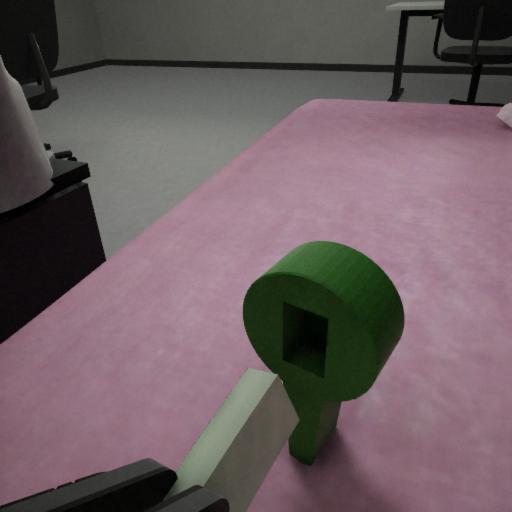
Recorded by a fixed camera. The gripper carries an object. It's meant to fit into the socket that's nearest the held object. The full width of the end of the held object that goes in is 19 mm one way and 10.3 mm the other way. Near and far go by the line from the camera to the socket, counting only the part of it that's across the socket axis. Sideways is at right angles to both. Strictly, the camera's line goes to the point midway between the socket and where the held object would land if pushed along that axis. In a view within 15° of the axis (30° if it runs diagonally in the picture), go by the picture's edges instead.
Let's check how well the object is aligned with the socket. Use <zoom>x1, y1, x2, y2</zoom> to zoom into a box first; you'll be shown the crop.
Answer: <zoom>50, 212, 350, 512</zoom>
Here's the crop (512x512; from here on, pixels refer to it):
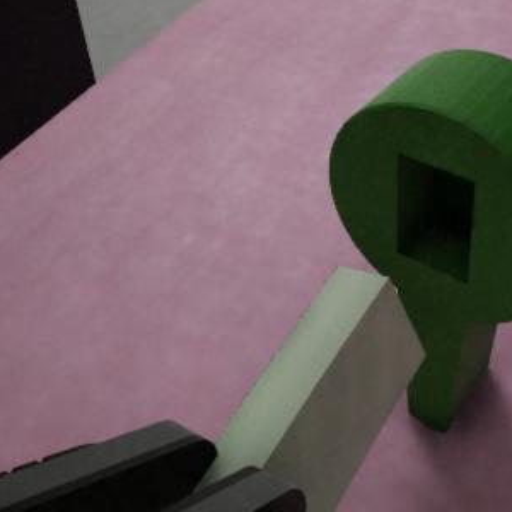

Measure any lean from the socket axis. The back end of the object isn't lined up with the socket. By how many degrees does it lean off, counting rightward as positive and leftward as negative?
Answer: +8°

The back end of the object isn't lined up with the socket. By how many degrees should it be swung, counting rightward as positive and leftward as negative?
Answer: -8°

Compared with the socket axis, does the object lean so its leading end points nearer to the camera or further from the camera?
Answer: nearer

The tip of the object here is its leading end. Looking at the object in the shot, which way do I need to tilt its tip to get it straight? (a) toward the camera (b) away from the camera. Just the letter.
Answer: b

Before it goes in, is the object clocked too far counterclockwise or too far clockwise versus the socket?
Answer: counterclockwise

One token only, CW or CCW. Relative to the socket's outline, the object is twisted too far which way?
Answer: CCW

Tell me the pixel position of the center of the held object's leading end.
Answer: (382, 310)

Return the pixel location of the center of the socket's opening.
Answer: (433, 219)

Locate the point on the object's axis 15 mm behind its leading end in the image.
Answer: (334, 392)

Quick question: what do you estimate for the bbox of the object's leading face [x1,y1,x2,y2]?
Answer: [337, 265, 426, 355]

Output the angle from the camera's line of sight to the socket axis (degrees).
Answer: 49

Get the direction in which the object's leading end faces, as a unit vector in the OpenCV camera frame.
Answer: [0.50, -0.61, 0.62]

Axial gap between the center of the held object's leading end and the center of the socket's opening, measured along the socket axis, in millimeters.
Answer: 21.3 mm

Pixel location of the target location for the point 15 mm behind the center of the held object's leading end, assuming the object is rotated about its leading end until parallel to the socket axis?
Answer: (327, 378)

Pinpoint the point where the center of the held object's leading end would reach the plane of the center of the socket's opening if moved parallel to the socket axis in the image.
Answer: (446, 232)
